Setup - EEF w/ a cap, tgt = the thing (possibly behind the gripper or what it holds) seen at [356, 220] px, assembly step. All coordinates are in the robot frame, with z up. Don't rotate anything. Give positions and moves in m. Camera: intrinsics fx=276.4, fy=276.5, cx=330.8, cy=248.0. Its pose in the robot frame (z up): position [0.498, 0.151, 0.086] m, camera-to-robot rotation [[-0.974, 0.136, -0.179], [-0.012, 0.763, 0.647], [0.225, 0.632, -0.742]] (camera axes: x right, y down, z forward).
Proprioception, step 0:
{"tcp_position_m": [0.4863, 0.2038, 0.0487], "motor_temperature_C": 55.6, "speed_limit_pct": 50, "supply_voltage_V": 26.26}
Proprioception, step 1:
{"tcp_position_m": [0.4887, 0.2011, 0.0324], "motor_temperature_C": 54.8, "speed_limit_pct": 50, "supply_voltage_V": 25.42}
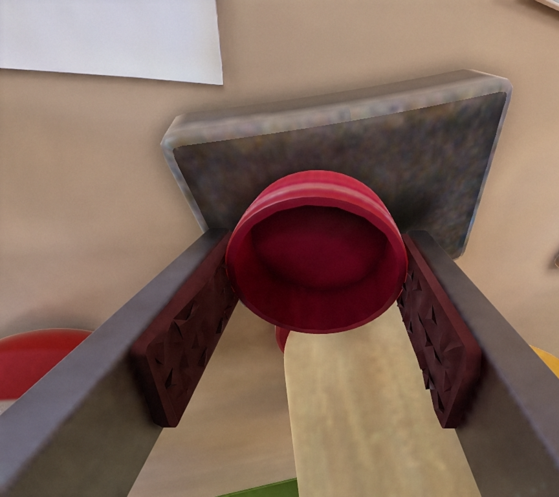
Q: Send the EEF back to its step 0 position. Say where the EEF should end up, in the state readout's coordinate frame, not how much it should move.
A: [0.4863, 0.2038, 0.0487]
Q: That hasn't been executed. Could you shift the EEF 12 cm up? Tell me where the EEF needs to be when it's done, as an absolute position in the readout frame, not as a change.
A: [0.4887, 0.2011, 0.1524]
